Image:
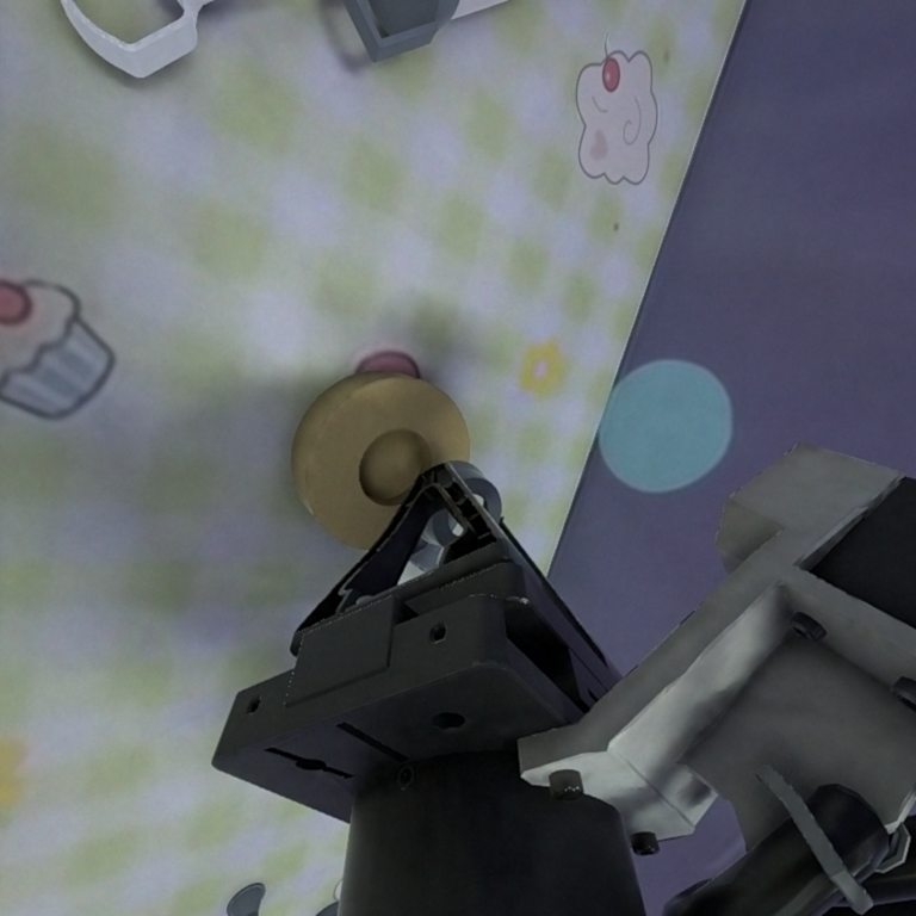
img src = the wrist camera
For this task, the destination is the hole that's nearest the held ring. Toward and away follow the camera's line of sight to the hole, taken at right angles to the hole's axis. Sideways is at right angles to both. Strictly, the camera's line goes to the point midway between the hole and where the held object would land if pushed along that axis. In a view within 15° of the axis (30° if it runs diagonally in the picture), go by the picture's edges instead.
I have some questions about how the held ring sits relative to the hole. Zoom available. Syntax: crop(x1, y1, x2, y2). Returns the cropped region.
crop(290, 370, 500, 580)
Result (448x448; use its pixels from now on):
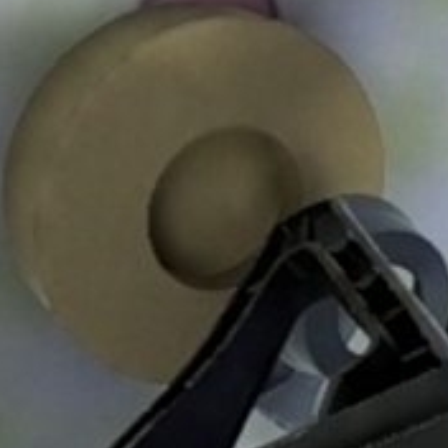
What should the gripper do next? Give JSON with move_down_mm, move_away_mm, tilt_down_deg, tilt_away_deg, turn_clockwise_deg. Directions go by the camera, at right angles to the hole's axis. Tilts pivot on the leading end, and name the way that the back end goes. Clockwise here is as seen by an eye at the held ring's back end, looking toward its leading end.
{"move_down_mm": 0.1, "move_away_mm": -7.1, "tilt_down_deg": -1, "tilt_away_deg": 7, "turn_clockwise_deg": 0}
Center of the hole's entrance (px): (229, 210)
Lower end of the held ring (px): (342, 284)
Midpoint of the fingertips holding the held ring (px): (372, 281)
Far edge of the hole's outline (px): (286, 248)
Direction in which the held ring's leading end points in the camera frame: [-0.48, -0.25, 0.84]
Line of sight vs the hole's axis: 33 degrees
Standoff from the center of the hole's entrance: 36.2 mm
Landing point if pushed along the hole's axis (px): (252, 224)
